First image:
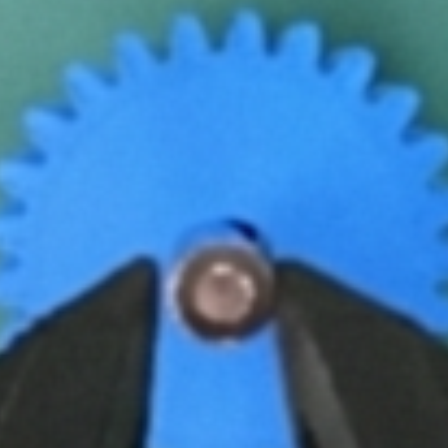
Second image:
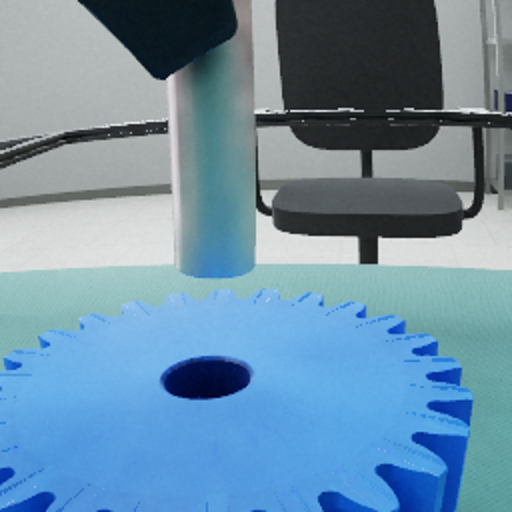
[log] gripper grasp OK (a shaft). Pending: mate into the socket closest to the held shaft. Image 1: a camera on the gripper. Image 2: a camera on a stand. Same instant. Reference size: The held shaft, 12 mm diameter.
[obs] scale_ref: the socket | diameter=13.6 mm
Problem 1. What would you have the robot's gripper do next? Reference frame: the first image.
Tilt the shaft's back end 5° toward the bottom of the picture, pivoting on its leading end. Shift the shaft 3 mm to the right and 3 mm toward the bottom of the picture. Then push it straight in.

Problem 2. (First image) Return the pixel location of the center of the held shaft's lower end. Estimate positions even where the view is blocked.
(211, 260)

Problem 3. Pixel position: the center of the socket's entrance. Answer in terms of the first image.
(230, 262)

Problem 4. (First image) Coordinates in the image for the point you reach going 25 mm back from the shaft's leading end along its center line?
(216, 275)

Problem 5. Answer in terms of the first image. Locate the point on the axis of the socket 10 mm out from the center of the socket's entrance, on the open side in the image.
(231, 272)

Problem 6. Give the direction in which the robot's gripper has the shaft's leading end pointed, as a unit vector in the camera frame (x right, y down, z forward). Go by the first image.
[-0.05, 0.04, 1.00]

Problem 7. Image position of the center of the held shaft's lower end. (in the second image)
(215, 266)

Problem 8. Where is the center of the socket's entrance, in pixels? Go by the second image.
(206, 376)

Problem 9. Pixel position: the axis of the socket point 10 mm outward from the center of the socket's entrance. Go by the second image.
(201, 316)

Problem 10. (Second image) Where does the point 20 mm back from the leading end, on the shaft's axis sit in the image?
(212, 133)

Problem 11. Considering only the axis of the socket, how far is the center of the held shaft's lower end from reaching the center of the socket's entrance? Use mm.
16 mm

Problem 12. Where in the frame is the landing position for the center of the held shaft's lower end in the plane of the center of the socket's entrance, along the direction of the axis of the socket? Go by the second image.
(224, 365)

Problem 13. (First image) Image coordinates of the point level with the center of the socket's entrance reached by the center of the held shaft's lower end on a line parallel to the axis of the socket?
(210, 245)
